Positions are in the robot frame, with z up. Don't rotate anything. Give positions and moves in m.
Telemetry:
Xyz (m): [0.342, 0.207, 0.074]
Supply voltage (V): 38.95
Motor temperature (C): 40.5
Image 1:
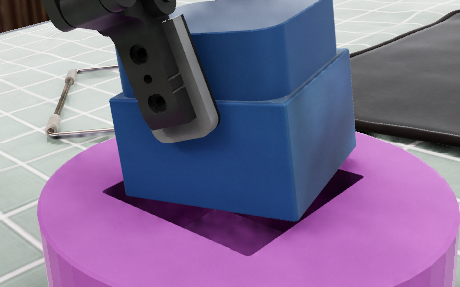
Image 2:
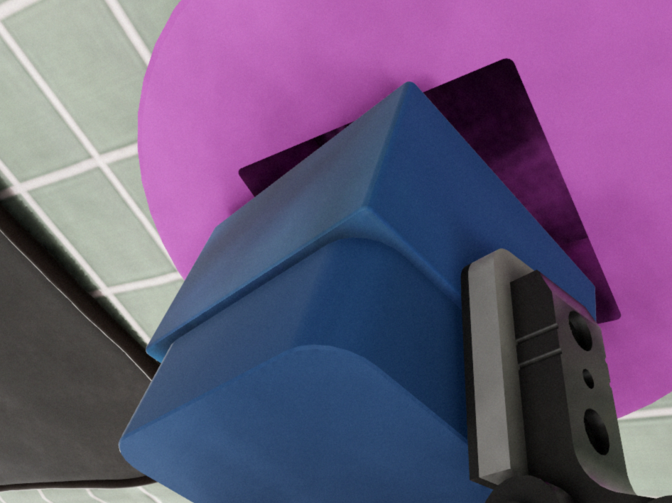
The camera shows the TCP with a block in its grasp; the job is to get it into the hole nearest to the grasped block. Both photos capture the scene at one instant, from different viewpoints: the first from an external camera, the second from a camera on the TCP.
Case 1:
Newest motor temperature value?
40.5 C
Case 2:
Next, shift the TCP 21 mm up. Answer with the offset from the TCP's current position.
[0.000, 0.000, 0.021]
